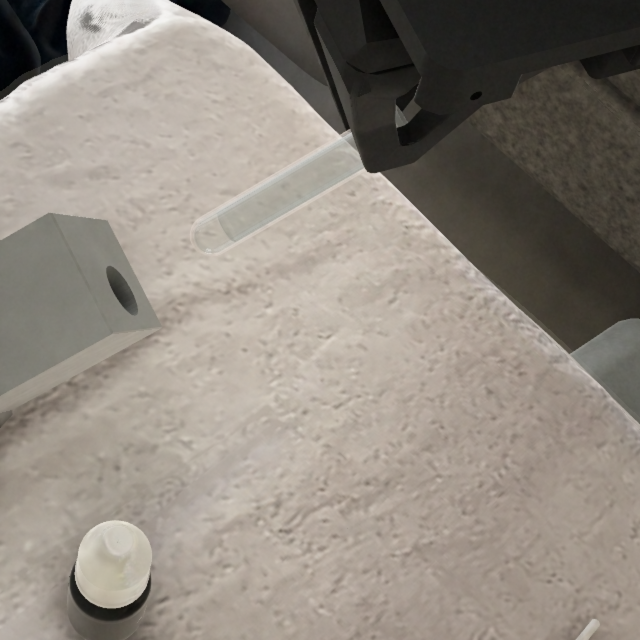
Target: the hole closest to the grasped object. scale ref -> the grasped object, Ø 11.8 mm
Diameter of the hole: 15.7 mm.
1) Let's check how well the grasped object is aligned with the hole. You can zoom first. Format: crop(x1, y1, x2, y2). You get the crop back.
crop(50, 110, 350, 410)
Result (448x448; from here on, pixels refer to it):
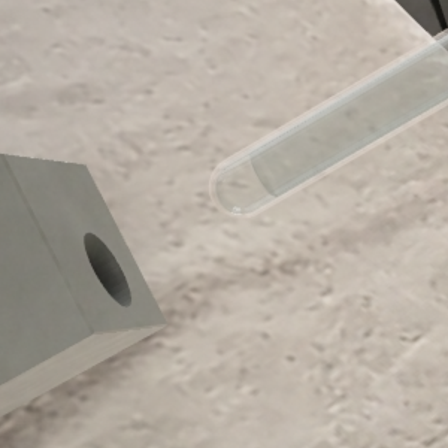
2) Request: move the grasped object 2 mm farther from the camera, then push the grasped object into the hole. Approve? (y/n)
No. Swing the grasped object's back end 3° farther from the camera, pivoting on its leading end. Then make that move, and guide it straight in.
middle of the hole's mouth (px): (107, 269)
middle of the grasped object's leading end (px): (214, 202)
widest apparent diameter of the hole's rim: 85 px
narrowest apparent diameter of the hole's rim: 25 px
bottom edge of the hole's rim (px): (128, 306)
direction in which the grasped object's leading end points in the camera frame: [-0.85, 0.47, 0.23]
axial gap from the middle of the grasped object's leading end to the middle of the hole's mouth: 25 mm
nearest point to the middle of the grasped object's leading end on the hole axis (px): (219, 207)
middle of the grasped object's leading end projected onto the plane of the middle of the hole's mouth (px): (102, 265)
